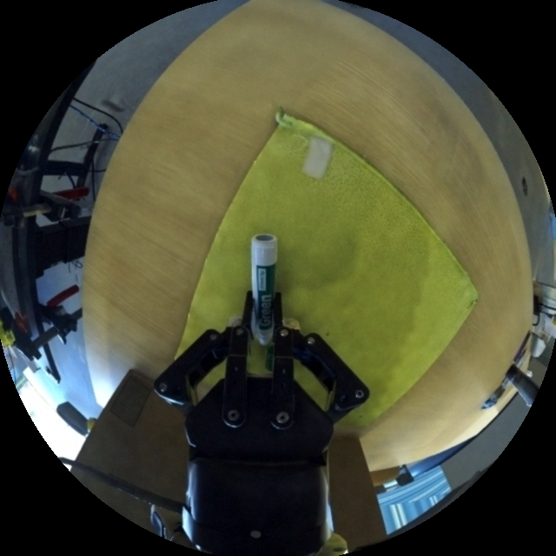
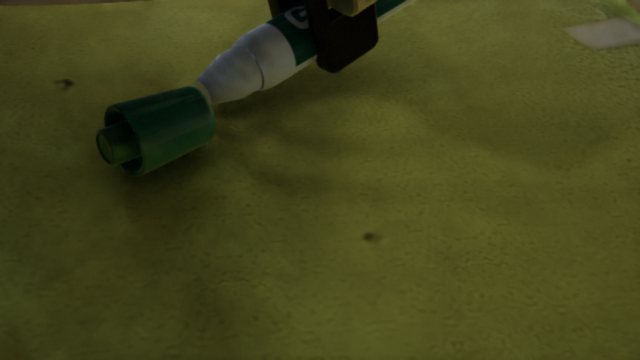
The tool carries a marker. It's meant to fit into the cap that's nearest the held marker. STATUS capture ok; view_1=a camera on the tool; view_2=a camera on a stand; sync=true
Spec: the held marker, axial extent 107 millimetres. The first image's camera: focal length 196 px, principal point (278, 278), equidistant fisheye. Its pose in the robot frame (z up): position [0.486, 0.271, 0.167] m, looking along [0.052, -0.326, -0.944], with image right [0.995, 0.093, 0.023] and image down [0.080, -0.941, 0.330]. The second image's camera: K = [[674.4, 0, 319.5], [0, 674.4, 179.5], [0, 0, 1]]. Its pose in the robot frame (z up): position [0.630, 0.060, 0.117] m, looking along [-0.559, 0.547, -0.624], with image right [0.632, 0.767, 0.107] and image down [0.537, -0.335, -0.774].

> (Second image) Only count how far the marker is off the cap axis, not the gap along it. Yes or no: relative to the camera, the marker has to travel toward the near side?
Yes
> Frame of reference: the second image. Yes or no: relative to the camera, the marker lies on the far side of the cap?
Yes
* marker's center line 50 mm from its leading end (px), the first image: (263, 303)
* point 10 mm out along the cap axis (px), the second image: (228, 103)
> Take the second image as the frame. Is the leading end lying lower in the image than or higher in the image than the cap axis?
higher
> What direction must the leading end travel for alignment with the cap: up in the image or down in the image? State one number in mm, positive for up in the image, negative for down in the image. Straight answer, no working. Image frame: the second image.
-5
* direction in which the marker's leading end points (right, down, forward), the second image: [-0.74, 0.52, -0.43]
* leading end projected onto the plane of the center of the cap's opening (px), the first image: (264, 348)
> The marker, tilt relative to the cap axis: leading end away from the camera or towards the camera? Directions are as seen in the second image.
away
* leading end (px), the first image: (264, 342)
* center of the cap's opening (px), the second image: (198, 114)
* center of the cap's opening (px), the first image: (274, 349)
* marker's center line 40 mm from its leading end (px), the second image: (306, 33)
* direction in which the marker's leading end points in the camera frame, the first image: [-0.04, 0.85, 0.53]
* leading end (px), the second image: (202, 93)
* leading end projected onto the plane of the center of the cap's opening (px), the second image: (177, 101)
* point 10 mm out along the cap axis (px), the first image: (274, 342)
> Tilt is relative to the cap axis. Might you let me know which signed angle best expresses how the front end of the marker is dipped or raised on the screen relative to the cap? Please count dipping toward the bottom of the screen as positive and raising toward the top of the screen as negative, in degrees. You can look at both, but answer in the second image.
+10°
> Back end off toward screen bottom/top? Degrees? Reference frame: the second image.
Toward screen top, 10°
